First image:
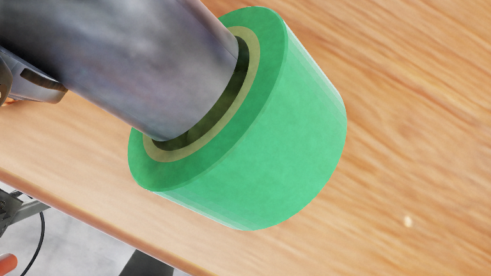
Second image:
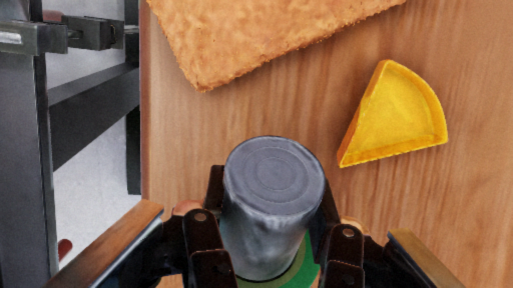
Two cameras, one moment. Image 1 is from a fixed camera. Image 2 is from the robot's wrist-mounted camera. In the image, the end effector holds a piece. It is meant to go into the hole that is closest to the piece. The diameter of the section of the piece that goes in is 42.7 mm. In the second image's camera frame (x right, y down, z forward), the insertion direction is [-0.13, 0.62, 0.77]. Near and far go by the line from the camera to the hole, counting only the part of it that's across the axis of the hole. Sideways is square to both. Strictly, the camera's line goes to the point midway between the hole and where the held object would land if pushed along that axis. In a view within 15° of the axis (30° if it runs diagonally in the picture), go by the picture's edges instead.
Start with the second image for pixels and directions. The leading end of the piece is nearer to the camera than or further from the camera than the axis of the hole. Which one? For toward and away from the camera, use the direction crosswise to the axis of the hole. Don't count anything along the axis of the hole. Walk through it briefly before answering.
The second image: leading end at (256, 241), hole at (256, 240)
The first image: leading end at (189, 84), hole at (195, 89)
Let g be the gap along the axis, d the offset away from the second image's camera, and s the offset to the right in the second image
s ≈ 0.2 mm
In the second image it looks -0.5 mm out along the axis: 0.45 g + 0.89 d = -0.5
In the first image it looks 2.7 mm out along the axis: 0.89 g + 0.45 d - 0.02 s = 2.7
Solving: g = 4.5 mm, d = -2.8 mm
=> Nearer

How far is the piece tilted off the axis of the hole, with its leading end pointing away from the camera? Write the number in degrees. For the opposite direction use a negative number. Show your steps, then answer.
Leading end at (256, 241)
50 mm back along its center line: (271, 188)
If it were straight, that would be at (271, 191)
The difference has a component of 2.7 px further from the camera
At about 1.91 px/mm, that's 2.7 / 1.91 = 1.4 mm
Its back end leans asin(1.4 / 50) = 2° that way, so its leading end points nearer to the camera
=> -2
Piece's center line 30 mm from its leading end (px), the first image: (107, 20)
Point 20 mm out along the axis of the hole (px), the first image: (148, 52)
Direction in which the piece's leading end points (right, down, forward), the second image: [-0.13, 0.64, 0.75]
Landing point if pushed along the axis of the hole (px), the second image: (255, 244)
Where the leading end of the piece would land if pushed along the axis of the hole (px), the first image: (198, 91)

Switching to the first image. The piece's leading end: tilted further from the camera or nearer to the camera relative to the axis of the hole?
Nearer

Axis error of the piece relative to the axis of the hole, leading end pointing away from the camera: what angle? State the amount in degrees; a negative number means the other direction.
-2
